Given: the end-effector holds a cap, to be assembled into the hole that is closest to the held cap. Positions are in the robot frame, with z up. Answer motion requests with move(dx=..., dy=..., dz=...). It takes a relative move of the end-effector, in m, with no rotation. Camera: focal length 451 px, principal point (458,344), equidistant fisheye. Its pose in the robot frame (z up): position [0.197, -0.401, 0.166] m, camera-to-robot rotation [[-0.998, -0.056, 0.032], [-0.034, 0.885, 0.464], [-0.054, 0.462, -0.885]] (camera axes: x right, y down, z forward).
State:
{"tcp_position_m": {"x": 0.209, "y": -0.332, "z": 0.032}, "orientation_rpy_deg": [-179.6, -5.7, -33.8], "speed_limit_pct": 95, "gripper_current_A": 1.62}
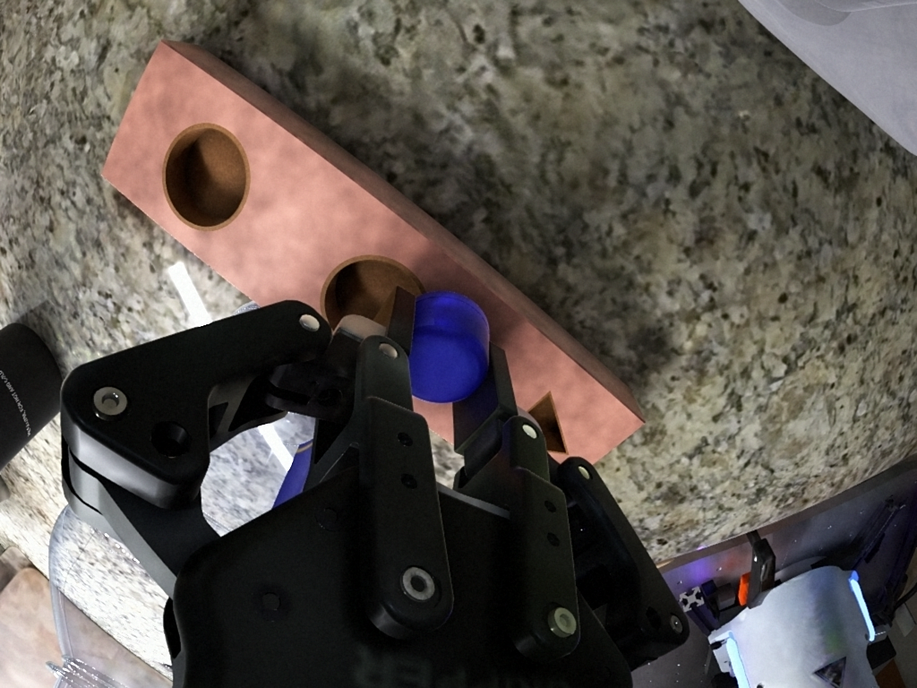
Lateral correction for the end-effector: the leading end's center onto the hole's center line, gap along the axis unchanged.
move(dx=0.025, dy=-0.005, dz=0.000)
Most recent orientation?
[-179.6, -5.7, -33.8]
